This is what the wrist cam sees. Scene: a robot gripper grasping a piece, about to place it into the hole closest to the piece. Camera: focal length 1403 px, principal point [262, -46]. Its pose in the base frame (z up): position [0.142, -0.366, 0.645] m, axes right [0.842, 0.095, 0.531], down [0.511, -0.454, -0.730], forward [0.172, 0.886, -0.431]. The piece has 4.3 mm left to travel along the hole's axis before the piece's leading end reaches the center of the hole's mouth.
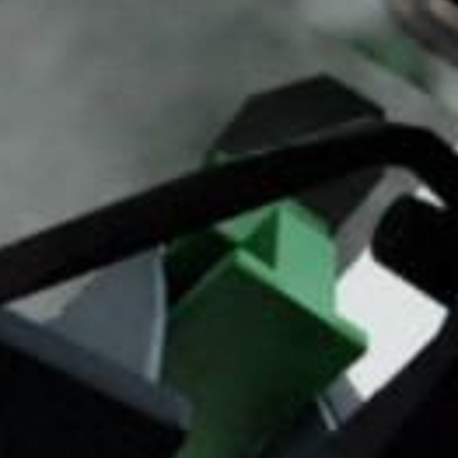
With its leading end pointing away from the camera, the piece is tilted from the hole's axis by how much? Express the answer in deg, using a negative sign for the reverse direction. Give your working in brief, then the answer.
If it were straight, the piece would be seen about 39° from end-on
It's seen about 38° from end-on
Its rear end leans 39 - 38 = 1° nearer to the camera, so its leading end points further from the camera
Final answer: 1
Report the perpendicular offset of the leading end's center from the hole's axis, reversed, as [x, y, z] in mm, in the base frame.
[3.2, 0.0, 9.1]
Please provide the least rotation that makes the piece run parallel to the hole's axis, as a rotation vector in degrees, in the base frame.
[2, 0, -2]
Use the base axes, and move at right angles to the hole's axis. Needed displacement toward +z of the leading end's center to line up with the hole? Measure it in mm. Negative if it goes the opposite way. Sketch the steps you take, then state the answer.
Move to the right ≈ 6.6 mm, along [0.91, 0.00, 0.41]
Move further from the camera ≈ -7.0 mm, along [0.41, 0.00, -0.91]
z: 6.6 × 0.41 + -7.0 × -0.91 = 9.1 mm
Final answer: 9.1
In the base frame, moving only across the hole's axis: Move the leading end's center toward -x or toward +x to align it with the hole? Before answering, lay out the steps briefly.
Move to the right ≈ 6.6 mm, along [0.91, 0.00, 0.41]
Move further from the camera ≈ -7.0 mm, along [0.41, 0.00, -0.91]
x: 6.6 × 0.91 + -7.0 × 0.41 = 3.1 mm
Final answer: +x
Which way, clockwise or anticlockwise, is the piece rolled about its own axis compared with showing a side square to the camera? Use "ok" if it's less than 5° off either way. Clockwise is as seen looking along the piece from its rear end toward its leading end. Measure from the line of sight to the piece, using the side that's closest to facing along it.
Clockwise
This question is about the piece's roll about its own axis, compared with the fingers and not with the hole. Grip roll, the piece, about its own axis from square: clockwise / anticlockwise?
Clockwise
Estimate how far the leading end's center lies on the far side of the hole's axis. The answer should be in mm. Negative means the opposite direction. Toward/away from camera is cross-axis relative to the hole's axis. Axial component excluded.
7.0
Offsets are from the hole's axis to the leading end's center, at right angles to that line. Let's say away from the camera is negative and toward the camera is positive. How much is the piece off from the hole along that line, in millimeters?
-7.0 mm
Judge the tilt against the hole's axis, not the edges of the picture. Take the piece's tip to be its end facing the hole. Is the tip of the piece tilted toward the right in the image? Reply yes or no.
no
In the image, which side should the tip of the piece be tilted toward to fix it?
Right
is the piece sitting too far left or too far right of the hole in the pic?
too far left
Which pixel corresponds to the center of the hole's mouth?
[270, 195]
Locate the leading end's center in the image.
[217, 242]
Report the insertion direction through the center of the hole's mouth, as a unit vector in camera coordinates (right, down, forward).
[0.10, -0.45, 0.89]
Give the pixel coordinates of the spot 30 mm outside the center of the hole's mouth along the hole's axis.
[249, 333]
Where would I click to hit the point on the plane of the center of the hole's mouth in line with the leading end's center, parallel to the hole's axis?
[221, 224]
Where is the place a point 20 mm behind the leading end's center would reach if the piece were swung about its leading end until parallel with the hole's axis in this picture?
[199, 335]
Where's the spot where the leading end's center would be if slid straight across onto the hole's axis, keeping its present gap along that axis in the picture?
[267, 213]
